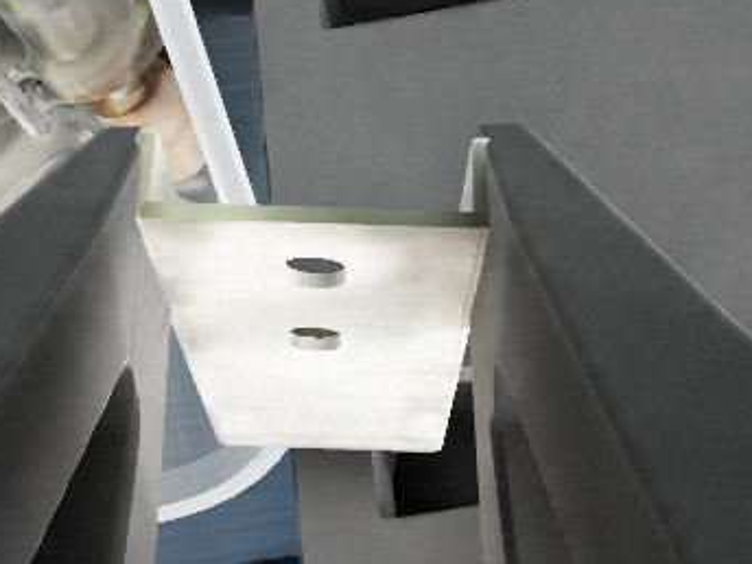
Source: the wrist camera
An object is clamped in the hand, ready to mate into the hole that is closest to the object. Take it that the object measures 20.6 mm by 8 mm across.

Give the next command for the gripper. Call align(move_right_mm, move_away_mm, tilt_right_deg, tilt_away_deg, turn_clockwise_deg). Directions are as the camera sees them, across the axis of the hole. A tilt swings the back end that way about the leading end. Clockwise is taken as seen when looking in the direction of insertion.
align(15.1, -4.8, -7, 8, -9)
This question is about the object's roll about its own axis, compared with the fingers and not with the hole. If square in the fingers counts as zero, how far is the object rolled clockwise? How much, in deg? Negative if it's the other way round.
2.7
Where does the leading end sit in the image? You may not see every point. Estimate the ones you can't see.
[331, 407]
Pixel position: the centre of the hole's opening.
[506, 428]
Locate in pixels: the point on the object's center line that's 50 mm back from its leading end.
[316, 193]
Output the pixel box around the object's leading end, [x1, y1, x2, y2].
[218, 363, 442, 452]
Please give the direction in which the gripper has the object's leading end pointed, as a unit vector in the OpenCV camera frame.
[-0.01, 0.43, 0.90]
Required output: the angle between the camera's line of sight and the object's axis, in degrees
14.6°
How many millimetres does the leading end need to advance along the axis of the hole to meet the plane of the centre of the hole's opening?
6.8 mm
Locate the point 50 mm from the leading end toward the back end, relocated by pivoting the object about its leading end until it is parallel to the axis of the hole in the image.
[197, 125]
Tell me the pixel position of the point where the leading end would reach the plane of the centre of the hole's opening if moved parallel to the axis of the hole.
[343, 431]
